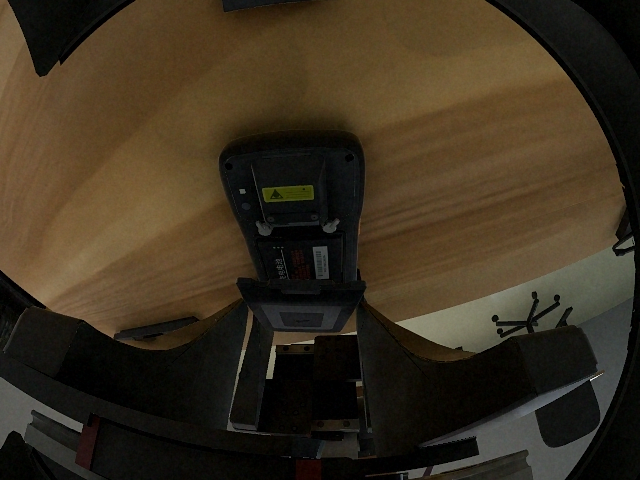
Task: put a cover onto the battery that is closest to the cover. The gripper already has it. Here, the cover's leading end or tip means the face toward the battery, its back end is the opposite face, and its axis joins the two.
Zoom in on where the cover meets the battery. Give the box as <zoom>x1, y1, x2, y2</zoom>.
<zoom>170, 160, 420, 410</zoom>
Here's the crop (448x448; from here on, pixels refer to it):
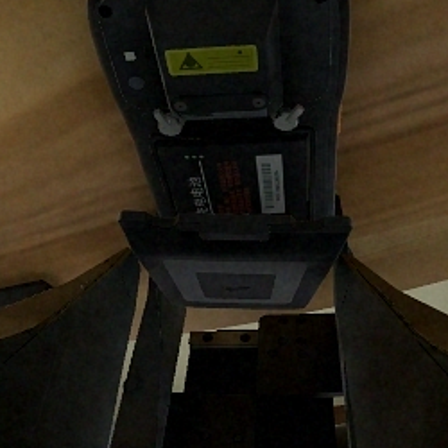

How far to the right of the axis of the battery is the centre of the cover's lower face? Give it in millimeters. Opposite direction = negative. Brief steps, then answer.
Leading end at (237, 261), battery at (241, 211)
Gap along the axis ≈ 27.1 mm
Pushed straight on, it lands at (240, 195)
Its miss has a component of 1.6 px to the left
Scale that way ≈ 2.74 px/mm
Offset = 1.6 / 2.74 = 0.6 mm
Answer: -0.6

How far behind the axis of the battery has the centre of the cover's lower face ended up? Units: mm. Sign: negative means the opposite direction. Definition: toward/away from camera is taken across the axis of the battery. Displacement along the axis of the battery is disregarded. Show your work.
Leading end at (237, 261), battery at (241, 211)
Gap along the axis ≈ 27.1 mm
Pushed straight on, it lands at (240, 195)
Its miss has a component of 15.4 px toward the viewer
Scale that way ≈ 1.59 px/mm
Offset = 15.4 / 1.59 = 9.7 mm
Answer: -9.7

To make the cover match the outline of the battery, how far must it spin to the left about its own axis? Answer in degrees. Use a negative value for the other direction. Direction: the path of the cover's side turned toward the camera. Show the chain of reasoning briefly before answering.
Across its leading end, its midline runs from (146, 258) to (328, 262)
Matched to the battery, that would run from (149, 260) to (329, 260)
So it's rolled about 6° to the right
Answer: 6

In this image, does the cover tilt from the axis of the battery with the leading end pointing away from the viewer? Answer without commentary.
No
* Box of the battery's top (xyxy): [153, 141, 308, 260]
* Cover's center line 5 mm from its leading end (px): (236, 276)
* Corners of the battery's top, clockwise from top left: (153, 147), (308, 141), (307, 257), (193, 260)
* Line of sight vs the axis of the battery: 55°
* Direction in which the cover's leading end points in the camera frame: [0.01, -0.88, 0.48]
